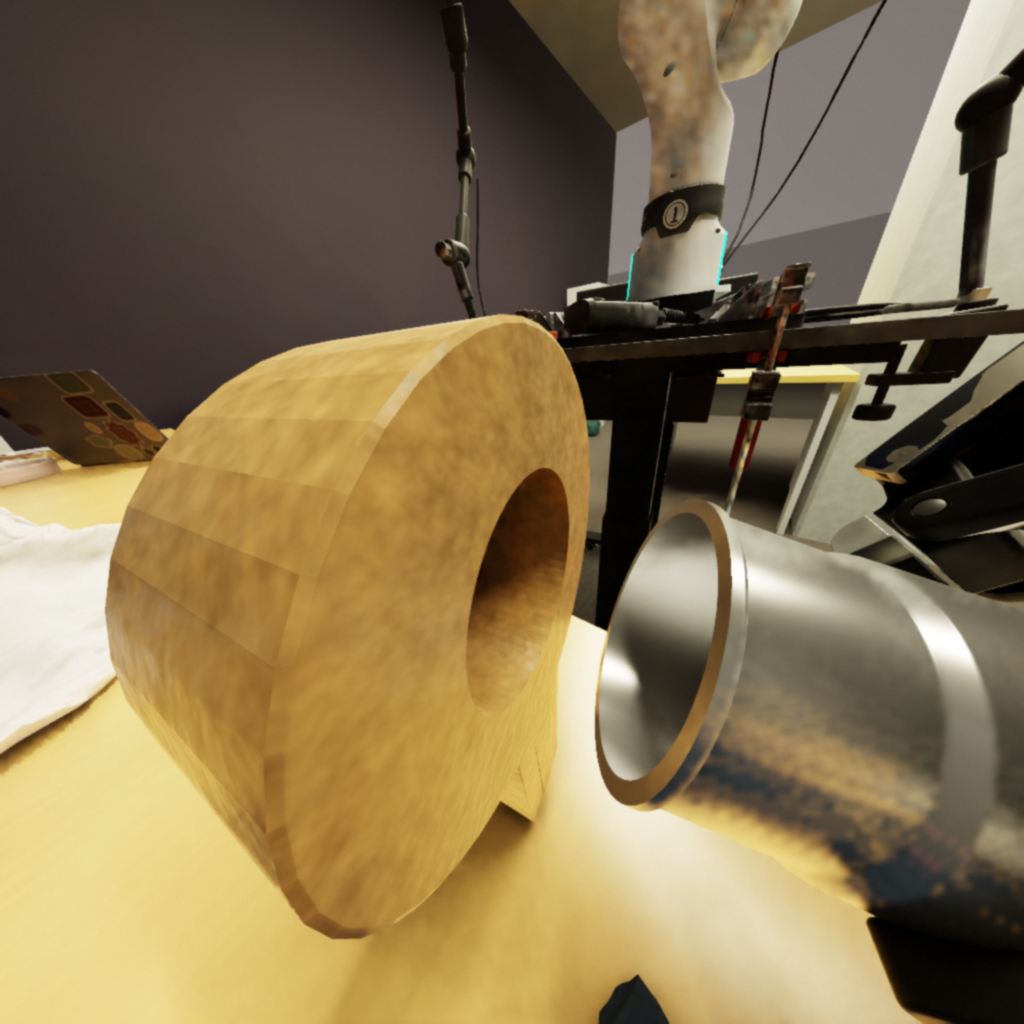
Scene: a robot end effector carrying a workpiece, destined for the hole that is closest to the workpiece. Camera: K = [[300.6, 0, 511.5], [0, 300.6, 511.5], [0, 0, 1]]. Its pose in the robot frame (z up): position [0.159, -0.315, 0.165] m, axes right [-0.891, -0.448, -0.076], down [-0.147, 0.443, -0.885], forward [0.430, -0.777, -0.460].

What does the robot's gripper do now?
Swing the workpiece's rear end 6° toward the top of the picture and 17° to the near side, pivoting on its leading end. Move the workpiece 3 mm toward the top of the picture. Then guide it straight in.
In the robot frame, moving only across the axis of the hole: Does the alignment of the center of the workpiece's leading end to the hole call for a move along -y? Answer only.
Yes
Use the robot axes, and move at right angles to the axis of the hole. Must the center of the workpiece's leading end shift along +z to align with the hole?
Yes
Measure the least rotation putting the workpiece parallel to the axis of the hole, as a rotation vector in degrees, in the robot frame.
[0, 17, -8]
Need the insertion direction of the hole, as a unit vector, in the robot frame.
[1.00, 0.00, 0.00]
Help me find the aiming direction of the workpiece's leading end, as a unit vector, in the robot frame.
[0.95, 0.13, 0.29]
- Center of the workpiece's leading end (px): [642, 627]
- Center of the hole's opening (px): [534, 584]
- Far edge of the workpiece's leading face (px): [612, 613]
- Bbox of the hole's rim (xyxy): [466, 468, 568, 715]
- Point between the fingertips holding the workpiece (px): [798, 751]
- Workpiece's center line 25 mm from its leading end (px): [770, 678]
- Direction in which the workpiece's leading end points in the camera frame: [-0.93, -0.33, 0.17]
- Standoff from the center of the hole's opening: 26 mm
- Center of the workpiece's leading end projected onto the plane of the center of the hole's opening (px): [530, 595]
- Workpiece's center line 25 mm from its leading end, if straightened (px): [796, 672]
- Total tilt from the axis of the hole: 18°
